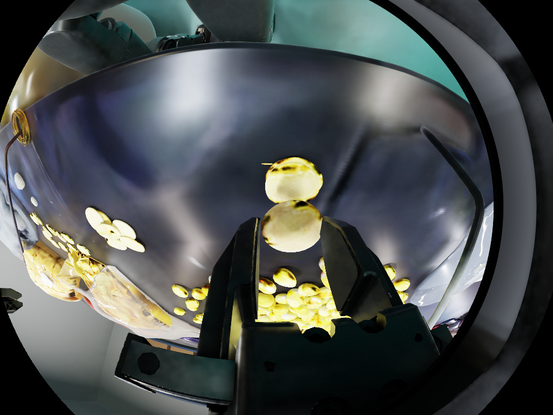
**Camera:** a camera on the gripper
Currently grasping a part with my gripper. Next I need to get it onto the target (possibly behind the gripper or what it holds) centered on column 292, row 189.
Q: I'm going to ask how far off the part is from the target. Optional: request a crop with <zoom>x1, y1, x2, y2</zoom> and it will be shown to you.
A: <zoom>200, 120, 350, 270</zoom>
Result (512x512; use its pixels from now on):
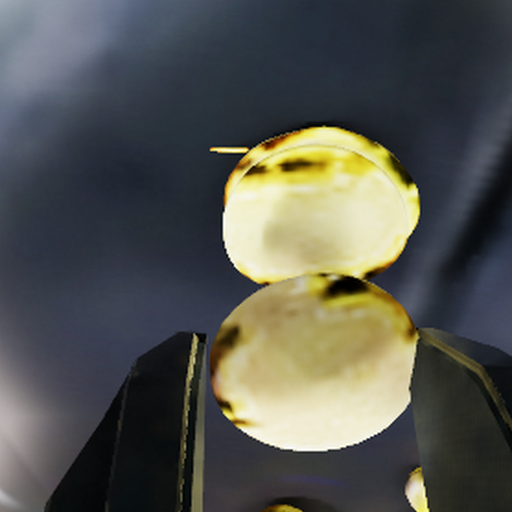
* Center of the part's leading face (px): [317, 363]
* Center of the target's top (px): [315, 235]
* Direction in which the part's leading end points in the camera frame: [0.06, -0.44, 0.90]
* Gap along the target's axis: 25.5 mm
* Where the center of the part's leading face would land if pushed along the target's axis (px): [314, 260]
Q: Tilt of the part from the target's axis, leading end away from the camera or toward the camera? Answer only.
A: Away
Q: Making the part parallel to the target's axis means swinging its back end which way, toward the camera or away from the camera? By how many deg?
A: 17.1° away
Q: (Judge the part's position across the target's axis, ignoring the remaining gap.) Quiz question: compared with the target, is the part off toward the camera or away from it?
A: Away from it
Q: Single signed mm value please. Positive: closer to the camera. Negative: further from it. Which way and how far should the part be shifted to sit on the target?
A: 6.1
